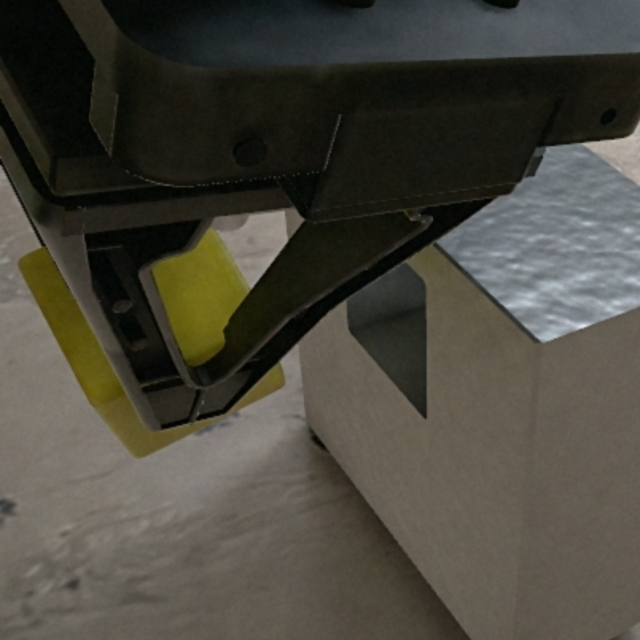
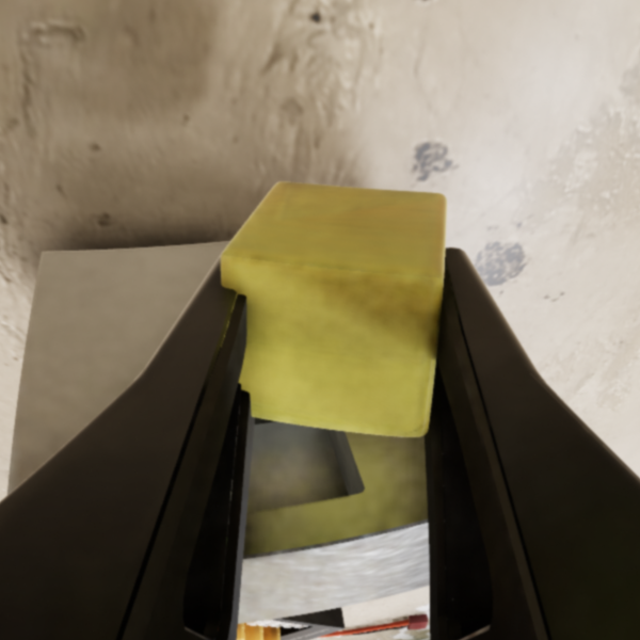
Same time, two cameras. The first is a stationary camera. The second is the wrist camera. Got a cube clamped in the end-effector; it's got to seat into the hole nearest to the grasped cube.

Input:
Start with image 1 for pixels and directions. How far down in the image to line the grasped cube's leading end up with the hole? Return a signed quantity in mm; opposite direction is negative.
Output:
10.7
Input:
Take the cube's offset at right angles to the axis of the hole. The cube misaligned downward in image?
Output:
No
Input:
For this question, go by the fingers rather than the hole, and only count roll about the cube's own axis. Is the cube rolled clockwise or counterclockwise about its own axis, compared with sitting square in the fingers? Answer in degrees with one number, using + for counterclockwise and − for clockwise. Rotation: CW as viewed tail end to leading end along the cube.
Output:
-9.8
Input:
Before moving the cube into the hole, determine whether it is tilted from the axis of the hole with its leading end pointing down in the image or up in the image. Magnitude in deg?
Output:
Up, 8.3 deg
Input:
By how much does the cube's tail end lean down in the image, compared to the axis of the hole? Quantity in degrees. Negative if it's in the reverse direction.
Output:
8.3
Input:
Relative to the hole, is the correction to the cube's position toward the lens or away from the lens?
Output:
Toward the lens
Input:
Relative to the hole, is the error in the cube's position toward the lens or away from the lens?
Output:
Away from the lens
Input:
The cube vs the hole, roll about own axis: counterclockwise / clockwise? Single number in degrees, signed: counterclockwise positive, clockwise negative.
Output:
-25.1
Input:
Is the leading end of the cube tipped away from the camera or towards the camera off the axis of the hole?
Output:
Towards
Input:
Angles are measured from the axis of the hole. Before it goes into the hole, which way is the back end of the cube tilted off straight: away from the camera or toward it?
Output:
The back end is tilted 10.0° away from the camera.
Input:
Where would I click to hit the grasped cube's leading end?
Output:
[241, 290]
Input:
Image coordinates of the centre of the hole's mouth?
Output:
[383, 308]
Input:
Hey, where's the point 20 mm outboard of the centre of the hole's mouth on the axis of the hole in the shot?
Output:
[279, 342]
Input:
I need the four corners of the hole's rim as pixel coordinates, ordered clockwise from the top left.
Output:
[339, 194], [426, 282], [427, 421], [347, 330]
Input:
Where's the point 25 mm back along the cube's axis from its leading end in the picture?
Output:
[105, 352]
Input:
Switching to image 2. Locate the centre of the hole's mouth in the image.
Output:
[260, 439]
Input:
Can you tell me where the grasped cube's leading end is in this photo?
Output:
[342, 374]
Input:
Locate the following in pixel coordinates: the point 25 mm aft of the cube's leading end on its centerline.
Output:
[346, 248]
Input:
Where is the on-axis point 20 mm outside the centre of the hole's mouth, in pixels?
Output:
[254, 378]
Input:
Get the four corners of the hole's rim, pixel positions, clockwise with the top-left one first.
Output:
[170, 386], [323, 368], [366, 492], [184, 518]
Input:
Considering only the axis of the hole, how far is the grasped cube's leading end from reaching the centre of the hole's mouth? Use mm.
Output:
20.5 mm
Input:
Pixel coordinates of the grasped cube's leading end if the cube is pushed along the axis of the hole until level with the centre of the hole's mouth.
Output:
[339, 436]
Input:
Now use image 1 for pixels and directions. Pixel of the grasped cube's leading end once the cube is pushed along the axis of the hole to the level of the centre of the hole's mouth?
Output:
[346, 259]
